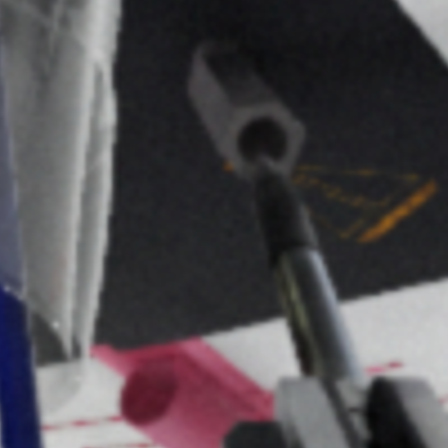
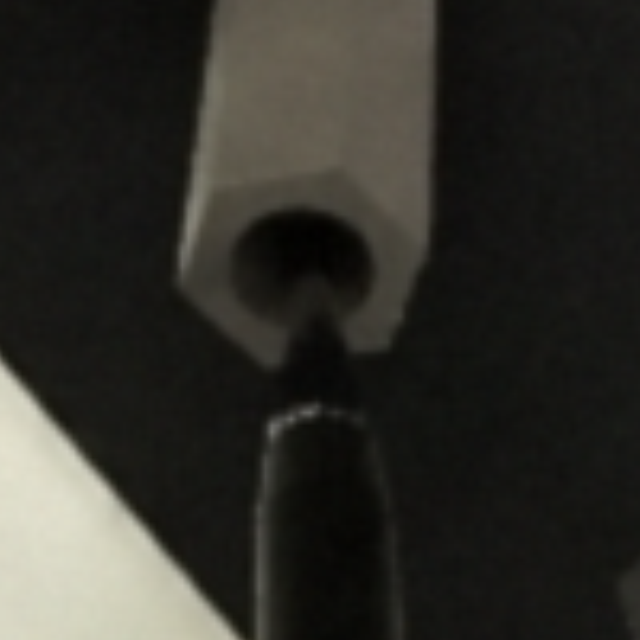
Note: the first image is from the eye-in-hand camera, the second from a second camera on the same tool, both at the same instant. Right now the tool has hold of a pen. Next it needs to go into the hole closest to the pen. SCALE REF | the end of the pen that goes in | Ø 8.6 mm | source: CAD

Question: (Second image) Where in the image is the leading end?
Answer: [313, 283]
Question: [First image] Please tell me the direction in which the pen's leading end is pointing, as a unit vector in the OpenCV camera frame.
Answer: [0.00, -0.33, 0.95]
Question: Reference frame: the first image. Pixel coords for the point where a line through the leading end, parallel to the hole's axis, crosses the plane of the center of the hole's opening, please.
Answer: [256, 152]
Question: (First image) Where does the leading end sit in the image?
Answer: [260, 158]
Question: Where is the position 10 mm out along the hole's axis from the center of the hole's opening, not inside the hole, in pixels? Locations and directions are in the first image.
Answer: [270, 154]
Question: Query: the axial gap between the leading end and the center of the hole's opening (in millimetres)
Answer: 4.8
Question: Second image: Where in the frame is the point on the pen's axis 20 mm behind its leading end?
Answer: [321, 455]
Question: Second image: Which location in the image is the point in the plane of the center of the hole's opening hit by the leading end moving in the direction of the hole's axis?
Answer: [316, 245]
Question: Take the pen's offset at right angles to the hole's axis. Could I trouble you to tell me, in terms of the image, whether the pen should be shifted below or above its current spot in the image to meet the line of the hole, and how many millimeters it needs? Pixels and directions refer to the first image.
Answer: Above, 2.0 mm
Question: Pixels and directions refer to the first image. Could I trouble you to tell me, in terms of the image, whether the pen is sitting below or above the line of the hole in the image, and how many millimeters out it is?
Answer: Below, 2.0 mm
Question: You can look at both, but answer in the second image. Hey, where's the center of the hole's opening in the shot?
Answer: [301, 269]
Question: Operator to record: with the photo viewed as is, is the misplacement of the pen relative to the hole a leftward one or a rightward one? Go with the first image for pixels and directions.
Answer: Leftward
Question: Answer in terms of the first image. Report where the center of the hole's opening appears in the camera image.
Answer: [262, 142]
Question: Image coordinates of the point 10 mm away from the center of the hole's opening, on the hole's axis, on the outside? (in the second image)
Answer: [295, 351]
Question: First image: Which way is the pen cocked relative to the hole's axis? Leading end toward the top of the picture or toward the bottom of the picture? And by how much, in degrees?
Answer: 0 deg
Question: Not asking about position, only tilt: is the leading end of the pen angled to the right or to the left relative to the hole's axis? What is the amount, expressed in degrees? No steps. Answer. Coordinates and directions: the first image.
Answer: 4 deg right
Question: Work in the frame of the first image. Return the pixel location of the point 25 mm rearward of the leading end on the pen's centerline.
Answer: [272, 193]
